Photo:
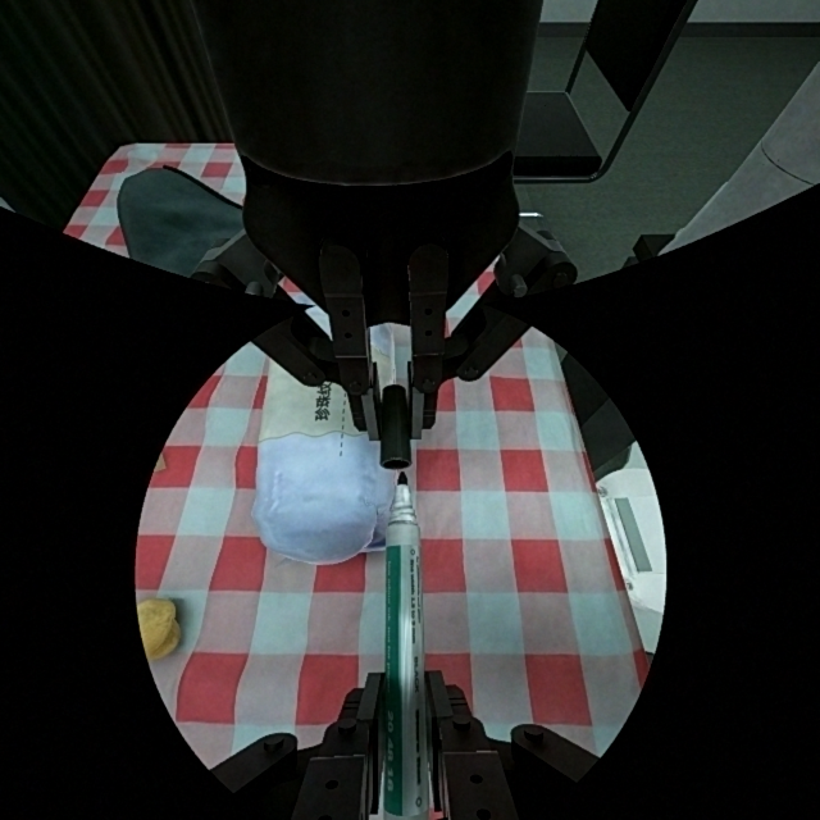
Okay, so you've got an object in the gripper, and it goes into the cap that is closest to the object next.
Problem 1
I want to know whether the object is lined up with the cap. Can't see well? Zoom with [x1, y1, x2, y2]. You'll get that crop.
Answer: [340, 420, 470, 550]
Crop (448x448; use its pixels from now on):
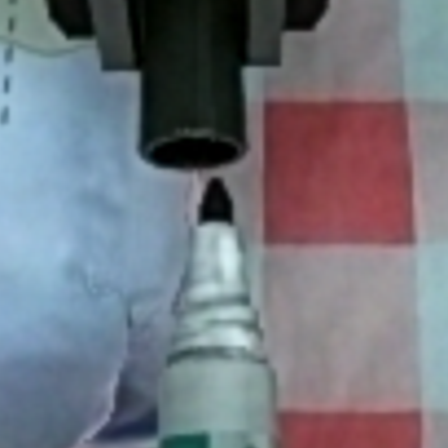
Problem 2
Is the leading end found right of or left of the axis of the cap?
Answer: Right
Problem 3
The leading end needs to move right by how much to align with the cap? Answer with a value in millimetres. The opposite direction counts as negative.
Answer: -3.1
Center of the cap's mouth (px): (193, 153)
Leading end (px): (215, 178)
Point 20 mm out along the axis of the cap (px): (197, 291)
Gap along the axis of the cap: 3.9 mm
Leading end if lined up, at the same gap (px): (194, 179)
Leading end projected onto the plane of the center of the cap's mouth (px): (214, 152)
